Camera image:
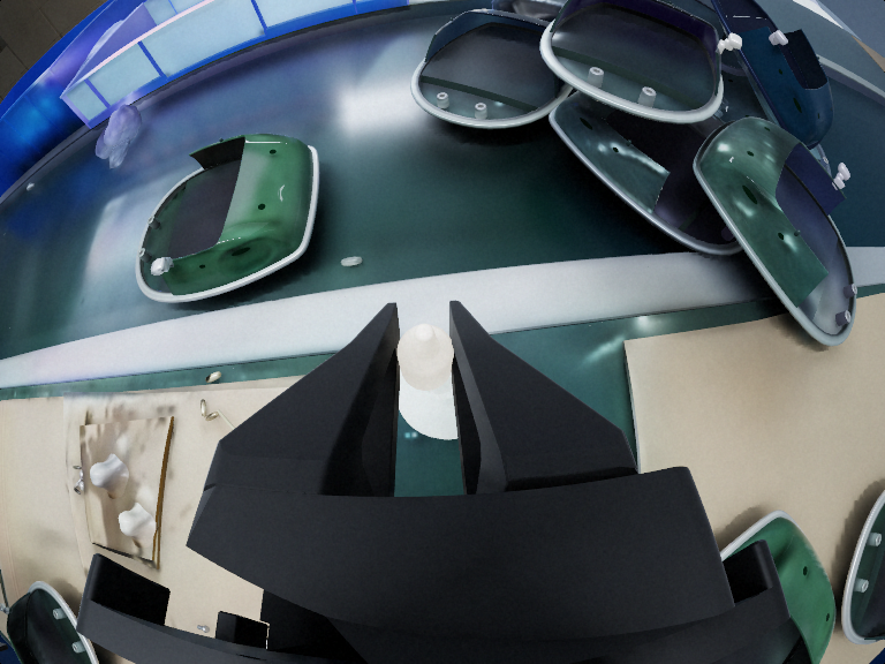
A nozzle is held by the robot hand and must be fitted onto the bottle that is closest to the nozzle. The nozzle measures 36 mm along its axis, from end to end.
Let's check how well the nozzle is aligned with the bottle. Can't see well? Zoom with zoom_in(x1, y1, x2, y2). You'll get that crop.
zoom_in(360, 330, 480, 450)
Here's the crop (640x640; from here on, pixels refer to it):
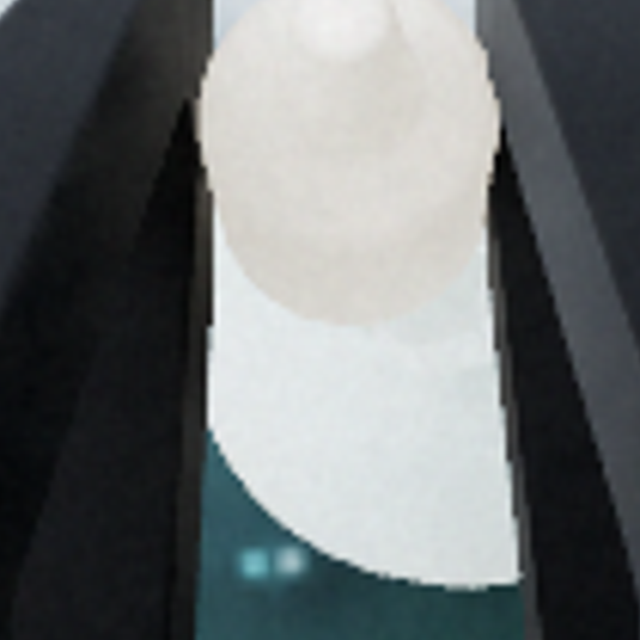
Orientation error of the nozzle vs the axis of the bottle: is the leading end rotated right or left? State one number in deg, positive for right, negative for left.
-5
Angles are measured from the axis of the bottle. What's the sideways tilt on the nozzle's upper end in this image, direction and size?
Right, 5°
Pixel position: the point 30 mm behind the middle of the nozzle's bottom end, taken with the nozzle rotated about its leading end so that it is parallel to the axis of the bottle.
(277, 55)
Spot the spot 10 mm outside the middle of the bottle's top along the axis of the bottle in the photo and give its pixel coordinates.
(409, 231)
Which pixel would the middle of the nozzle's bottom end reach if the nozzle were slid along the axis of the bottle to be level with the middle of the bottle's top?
(390, 258)
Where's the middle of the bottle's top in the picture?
(422, 258)
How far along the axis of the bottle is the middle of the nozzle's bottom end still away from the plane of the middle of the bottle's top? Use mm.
Can't tell exactly from nearly end-on: roughly 20 to 36 mm. A look from the side would help.
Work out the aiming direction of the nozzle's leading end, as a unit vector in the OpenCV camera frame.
[0.00, 0.32, 0.95]
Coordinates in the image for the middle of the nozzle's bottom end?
(353, 191)
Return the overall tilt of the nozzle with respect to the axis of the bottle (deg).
5°
